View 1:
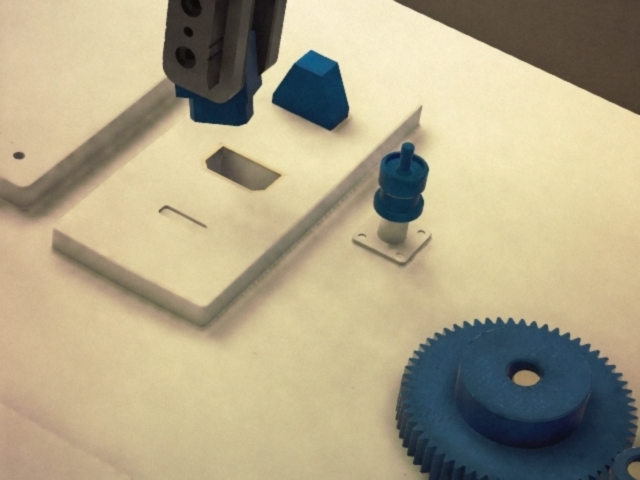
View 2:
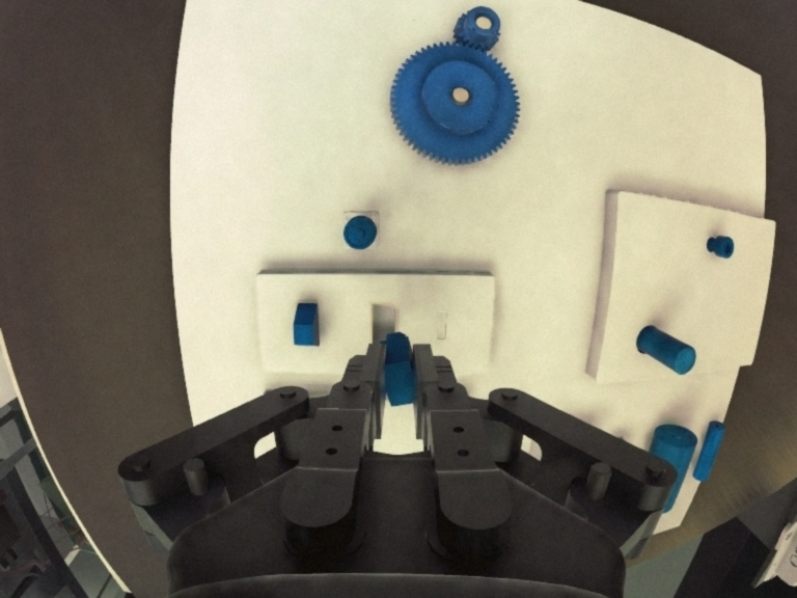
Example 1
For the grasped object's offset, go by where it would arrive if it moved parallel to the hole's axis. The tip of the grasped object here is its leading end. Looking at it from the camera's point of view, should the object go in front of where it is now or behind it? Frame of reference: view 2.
front

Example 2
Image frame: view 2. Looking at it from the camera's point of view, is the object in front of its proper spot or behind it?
behind

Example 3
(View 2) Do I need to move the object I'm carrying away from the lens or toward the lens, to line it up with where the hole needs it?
I need to move it toward the lens.

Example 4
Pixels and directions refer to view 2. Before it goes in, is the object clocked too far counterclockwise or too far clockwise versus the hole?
counterclockwise

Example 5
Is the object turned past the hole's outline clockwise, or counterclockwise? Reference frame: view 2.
counterclockwise

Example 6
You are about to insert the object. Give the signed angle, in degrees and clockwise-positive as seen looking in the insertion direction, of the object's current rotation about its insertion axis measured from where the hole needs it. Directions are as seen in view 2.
-14°

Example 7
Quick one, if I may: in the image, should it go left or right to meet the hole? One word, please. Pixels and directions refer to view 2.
left

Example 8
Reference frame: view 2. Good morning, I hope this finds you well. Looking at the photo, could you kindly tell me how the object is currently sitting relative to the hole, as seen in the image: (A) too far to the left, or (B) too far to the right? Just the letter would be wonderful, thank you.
B

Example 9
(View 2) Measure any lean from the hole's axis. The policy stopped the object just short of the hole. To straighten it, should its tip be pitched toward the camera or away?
Its tip should be pitched away from the camera.

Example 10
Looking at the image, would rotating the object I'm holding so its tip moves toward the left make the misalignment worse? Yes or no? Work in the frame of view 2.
No

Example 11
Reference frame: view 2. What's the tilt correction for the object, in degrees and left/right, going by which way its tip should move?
5° left

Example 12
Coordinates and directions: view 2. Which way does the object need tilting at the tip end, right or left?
Left
